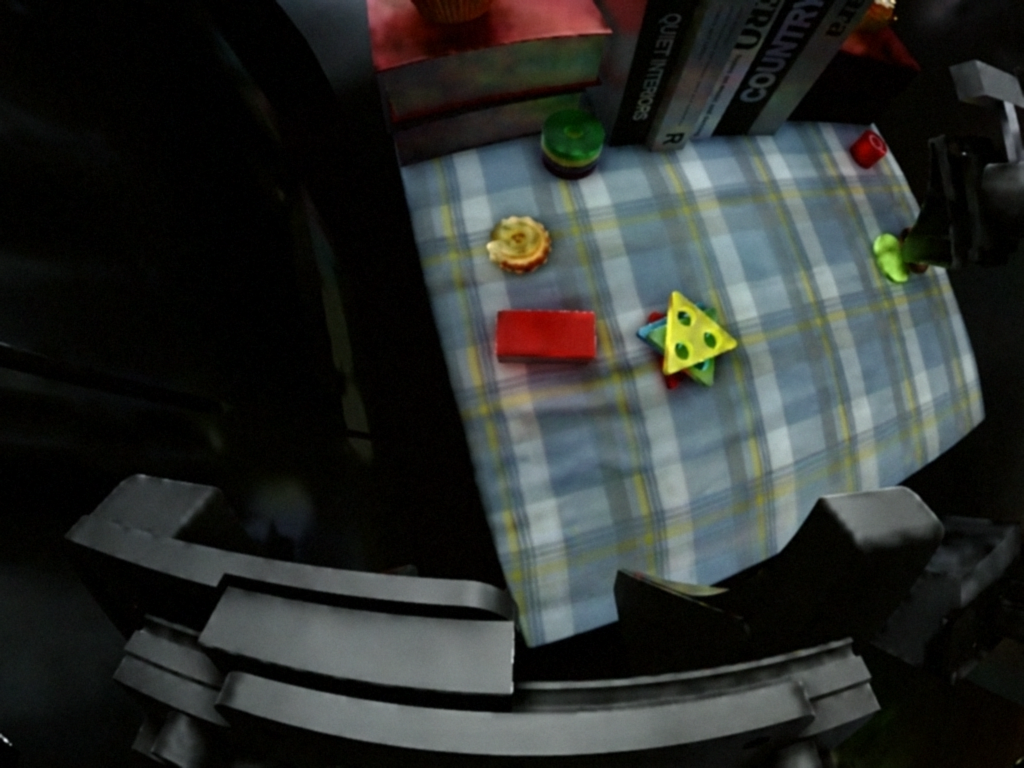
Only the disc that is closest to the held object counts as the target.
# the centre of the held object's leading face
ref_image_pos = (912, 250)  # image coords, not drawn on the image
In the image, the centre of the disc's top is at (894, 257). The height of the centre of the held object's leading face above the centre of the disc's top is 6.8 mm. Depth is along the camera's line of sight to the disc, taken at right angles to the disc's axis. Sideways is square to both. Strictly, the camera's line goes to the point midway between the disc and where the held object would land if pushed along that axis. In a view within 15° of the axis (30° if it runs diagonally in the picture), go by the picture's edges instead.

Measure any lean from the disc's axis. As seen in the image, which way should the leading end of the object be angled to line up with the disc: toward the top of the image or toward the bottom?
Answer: bottom
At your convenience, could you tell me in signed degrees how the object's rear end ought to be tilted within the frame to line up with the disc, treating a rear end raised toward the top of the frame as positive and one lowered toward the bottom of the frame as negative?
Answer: +12°
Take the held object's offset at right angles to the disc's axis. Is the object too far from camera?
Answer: Yes
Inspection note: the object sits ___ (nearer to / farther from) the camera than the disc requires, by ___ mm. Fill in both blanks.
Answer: Farther from, 25.1 mm
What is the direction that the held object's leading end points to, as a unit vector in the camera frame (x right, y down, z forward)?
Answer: [-0.04, -0.06, 1.00]
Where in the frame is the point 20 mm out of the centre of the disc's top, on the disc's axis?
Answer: (908, 249)
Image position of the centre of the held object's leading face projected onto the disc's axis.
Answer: (898, 254)
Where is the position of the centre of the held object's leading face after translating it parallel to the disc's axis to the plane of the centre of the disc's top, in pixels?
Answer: (908, 253)
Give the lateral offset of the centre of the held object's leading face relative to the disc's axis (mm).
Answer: 25.3 mm
